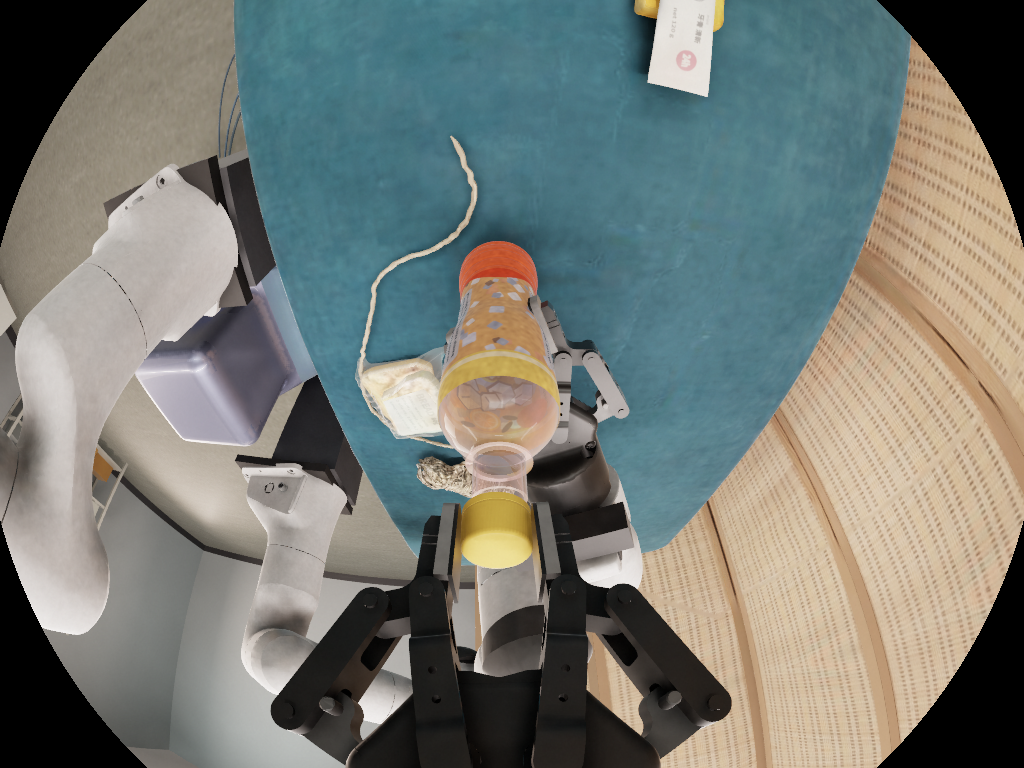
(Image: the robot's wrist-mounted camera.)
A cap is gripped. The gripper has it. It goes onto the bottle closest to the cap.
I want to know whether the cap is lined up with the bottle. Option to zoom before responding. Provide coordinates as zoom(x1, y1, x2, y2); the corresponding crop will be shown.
zoom(430, 460, 560, 590)
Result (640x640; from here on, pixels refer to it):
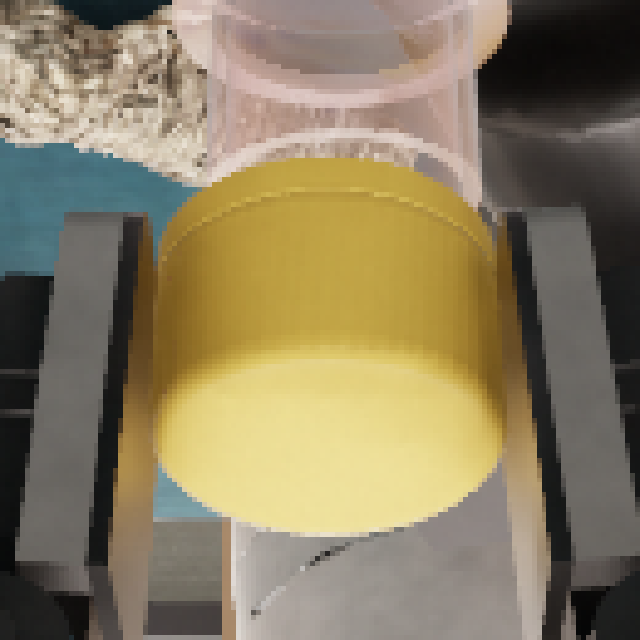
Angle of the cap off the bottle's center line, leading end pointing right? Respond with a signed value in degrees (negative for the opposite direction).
1
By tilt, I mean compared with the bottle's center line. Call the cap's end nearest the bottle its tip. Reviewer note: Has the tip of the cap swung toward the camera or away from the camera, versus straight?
The tip has swung 14° away from the camera.
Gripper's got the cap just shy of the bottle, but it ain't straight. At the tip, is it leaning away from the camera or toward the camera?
Away
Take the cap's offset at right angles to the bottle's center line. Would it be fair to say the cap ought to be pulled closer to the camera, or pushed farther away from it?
pulled
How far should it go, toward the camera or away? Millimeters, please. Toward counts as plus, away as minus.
+3 mm
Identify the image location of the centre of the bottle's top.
x=343, y=198
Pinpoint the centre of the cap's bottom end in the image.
x=327, y=268
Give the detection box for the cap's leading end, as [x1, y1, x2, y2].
[157, 156, 495, 366]
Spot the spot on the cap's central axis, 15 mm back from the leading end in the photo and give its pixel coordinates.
x=328, y=402
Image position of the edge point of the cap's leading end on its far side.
x=329, y=367
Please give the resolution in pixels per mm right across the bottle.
11.0
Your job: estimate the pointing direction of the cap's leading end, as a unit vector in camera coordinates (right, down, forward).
[-0.03, -0.50, 0.86]
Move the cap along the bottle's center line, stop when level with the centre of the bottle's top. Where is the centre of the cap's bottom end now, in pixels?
x=325, y=211
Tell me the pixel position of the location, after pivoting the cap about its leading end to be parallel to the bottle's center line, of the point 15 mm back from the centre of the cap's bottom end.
x=330, y=421
